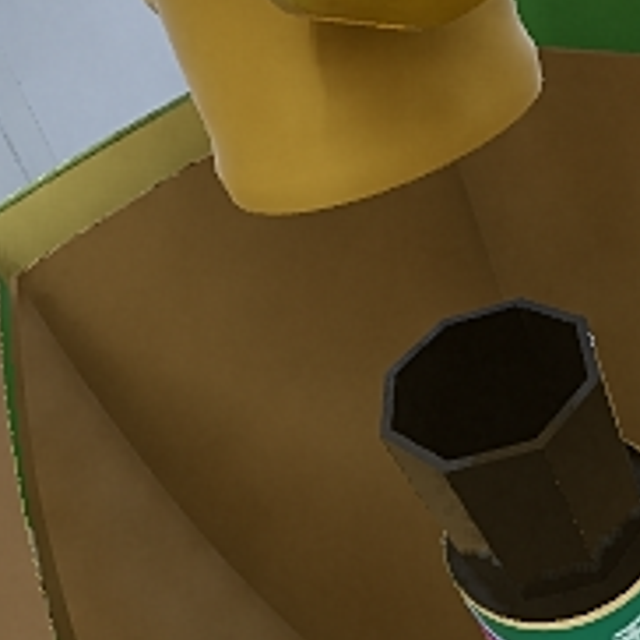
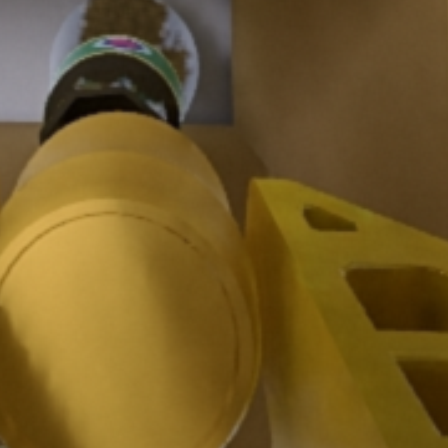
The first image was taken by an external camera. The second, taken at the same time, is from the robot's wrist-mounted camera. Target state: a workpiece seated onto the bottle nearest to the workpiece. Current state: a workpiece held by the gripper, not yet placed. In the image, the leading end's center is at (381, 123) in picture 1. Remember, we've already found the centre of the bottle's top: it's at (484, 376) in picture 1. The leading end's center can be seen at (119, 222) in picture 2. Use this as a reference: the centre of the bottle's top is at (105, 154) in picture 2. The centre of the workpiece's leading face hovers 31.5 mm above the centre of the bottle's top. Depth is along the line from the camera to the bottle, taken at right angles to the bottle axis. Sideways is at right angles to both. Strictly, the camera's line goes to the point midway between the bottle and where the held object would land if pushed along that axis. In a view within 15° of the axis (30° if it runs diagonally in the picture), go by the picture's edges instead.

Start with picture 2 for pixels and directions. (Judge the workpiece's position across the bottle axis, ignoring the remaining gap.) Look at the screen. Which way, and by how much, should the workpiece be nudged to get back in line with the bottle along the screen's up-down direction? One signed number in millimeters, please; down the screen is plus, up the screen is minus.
-2 mm

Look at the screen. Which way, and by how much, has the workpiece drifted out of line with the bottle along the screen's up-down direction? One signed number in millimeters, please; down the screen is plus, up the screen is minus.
+2 mm

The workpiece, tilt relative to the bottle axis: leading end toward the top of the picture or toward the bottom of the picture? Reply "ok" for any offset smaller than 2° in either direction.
ok
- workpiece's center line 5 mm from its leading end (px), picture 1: (364, 77)
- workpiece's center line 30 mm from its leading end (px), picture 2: (112, 325)
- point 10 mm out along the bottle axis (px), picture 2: (102, 168)
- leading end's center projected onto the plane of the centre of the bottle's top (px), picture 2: (124, 166)
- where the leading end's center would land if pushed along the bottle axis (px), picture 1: (477, 352)
